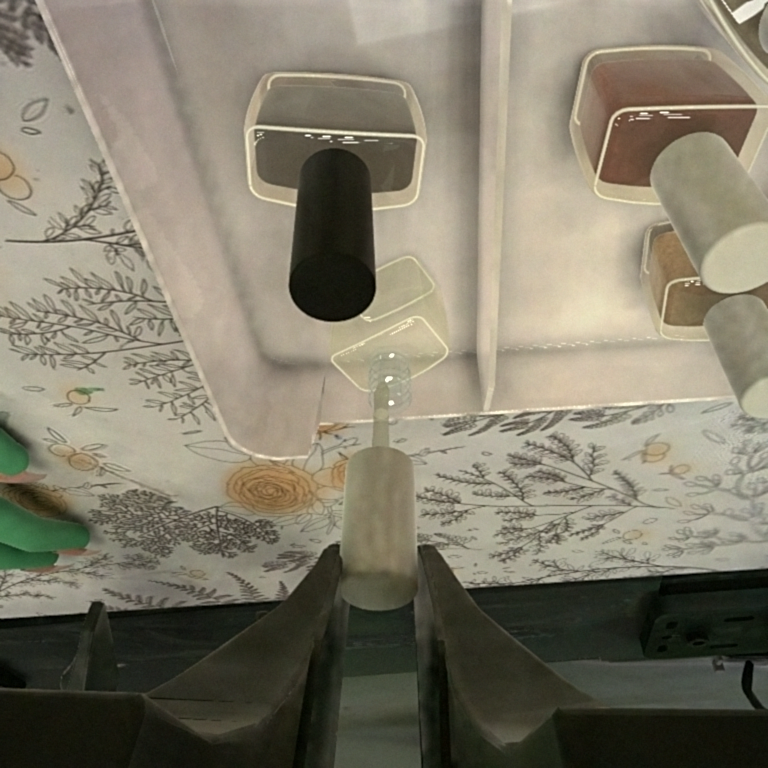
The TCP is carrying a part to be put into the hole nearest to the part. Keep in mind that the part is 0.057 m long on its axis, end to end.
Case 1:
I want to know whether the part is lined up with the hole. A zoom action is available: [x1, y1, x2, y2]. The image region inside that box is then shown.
[280, 310, 460, 490]
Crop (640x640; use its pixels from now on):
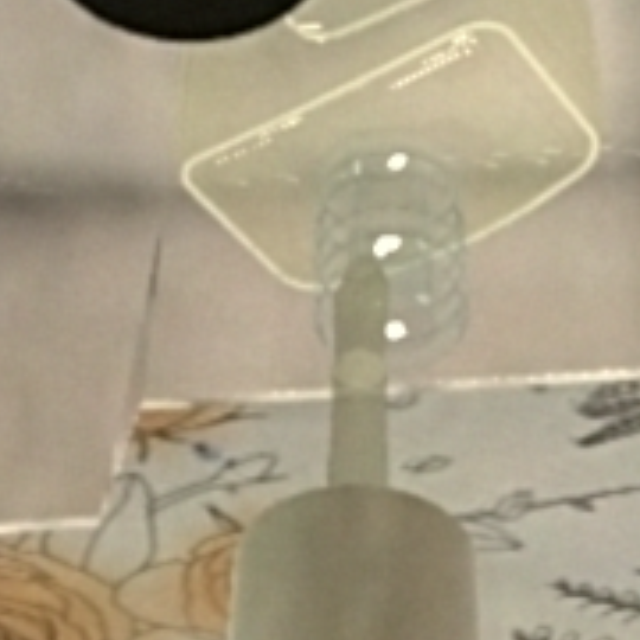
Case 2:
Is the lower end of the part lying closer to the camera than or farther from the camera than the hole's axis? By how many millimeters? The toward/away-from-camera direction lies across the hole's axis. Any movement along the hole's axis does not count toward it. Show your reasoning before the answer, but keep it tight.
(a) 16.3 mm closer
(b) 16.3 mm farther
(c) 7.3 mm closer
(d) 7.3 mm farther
Leading end at (361, 267), hole at (392, 328)
Gap along the axis ≈ 0.5 mm
Pushed straight in, it lands at (361, 262)
Its miss has a component of 66.6 px closer to the camera
Scale that way ≈ 9.15 px/mm
Offset = 66.6 / 9.15 = 7.3 mm
Final answer: c
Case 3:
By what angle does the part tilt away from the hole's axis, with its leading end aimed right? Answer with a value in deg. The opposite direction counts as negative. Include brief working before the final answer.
Leading end at (361, 267)
30 mm back along its center line: (355, 601)
If it were straight, that would be at (364, 622)
The difference has a component of 8.0 px left
At about 16.05 px/mm, that's 8.0 / 16.05 = 0.5 mm
Its rear end leans asin(0.5 / 30) = 1° that way, so its leading end points right
Final answer: +1
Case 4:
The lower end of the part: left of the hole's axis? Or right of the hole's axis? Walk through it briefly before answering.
Leading end at (361, 267), hole at (392, 328)
Gap along the axis ≈ 0.5 mm
Pushed straight in, it lands at (361, 262)
Its miss has a component of 29.3 px left
Scale that way ≈ 13.82 px/mm
Offset = 29.3 / 13.82 = 2.1 mm
Final answer: left
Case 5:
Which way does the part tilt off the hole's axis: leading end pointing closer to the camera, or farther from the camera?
farther
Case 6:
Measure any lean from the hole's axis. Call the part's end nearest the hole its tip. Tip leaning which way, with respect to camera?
Away from the camera.
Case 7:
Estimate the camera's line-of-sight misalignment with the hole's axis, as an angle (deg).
49
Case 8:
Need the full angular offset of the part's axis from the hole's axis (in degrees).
4
